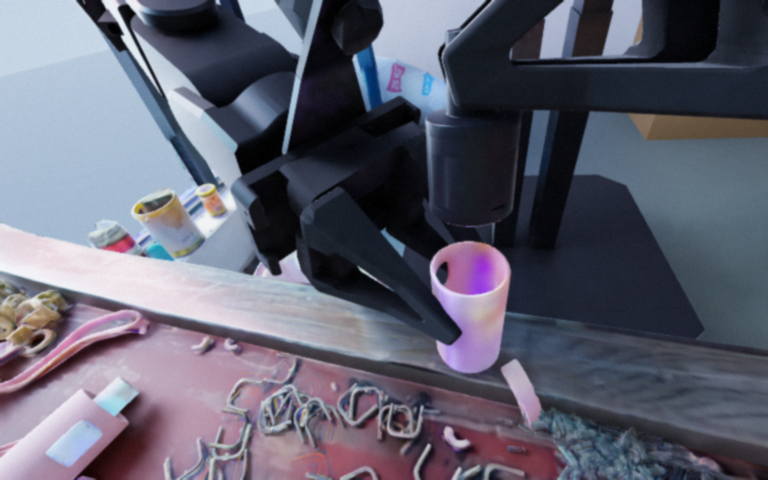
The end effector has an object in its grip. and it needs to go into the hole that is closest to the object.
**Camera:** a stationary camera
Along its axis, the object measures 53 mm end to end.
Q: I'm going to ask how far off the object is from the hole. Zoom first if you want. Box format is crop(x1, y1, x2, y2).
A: crop(340, 90, 600, 350)
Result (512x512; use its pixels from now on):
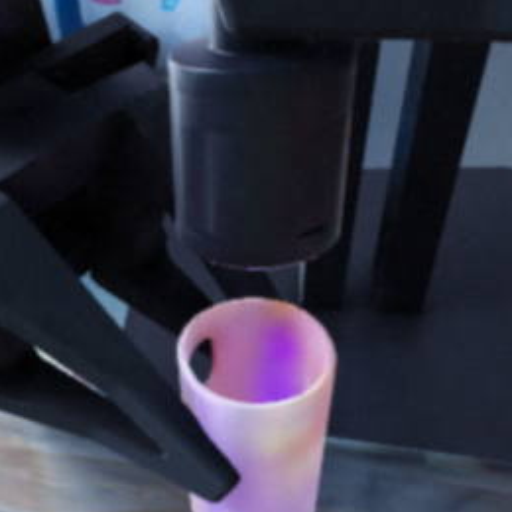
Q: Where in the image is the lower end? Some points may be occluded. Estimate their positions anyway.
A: x=256, y=232
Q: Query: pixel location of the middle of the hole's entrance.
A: x=254, y=348
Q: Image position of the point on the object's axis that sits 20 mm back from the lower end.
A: x=258, y=119
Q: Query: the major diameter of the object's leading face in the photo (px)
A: 162 px
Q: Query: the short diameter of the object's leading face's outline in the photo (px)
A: 72 px
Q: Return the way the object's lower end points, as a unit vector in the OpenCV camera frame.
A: [0.12, 0.84, 0.52]
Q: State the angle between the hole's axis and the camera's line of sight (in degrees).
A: 43°
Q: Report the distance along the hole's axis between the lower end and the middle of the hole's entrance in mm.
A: 28.8 mm
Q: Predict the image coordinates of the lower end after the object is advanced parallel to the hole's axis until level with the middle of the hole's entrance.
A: x=253, y=346
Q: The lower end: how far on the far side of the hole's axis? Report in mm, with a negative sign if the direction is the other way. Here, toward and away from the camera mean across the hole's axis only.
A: 0.6
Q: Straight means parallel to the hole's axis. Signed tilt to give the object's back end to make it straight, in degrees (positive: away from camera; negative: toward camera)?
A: -10°
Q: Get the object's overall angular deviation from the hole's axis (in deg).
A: 10°
